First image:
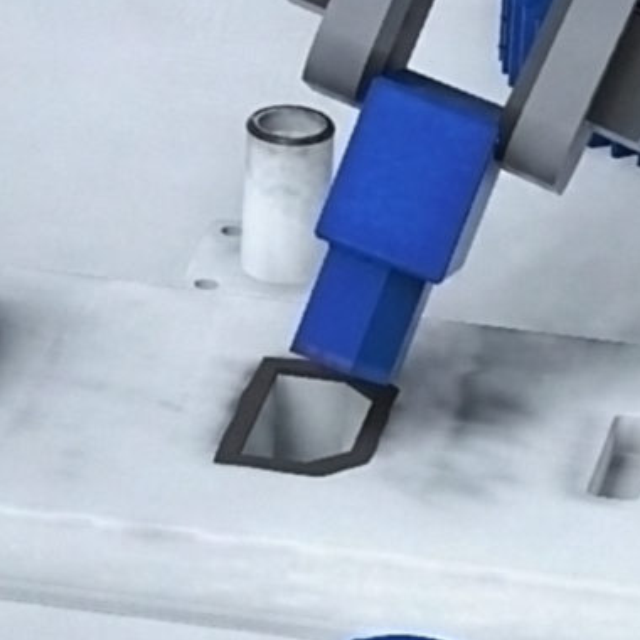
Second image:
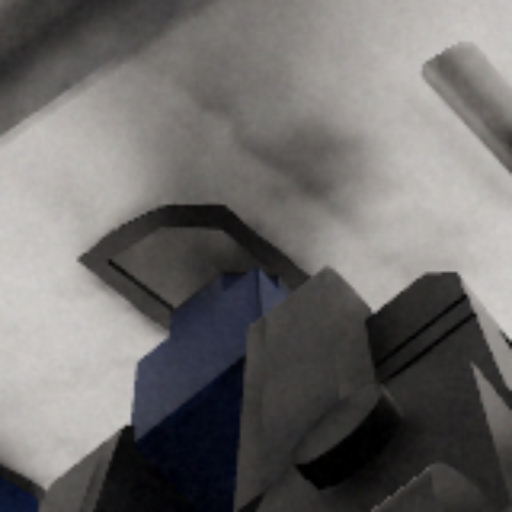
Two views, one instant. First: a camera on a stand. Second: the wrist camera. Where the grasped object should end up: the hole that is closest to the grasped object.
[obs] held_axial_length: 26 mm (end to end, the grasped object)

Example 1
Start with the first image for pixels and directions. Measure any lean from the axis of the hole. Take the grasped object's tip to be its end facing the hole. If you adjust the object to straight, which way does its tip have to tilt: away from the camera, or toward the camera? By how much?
Away from the camera, 19.1 degrees

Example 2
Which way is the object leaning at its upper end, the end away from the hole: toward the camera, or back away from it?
Back away from it

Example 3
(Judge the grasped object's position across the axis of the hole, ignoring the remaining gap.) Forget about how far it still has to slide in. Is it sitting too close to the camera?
Yes

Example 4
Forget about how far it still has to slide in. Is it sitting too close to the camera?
Yes

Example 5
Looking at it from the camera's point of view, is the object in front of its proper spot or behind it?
front

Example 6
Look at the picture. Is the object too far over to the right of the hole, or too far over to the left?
right

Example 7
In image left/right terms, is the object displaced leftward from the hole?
No

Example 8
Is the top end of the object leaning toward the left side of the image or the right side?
Right side
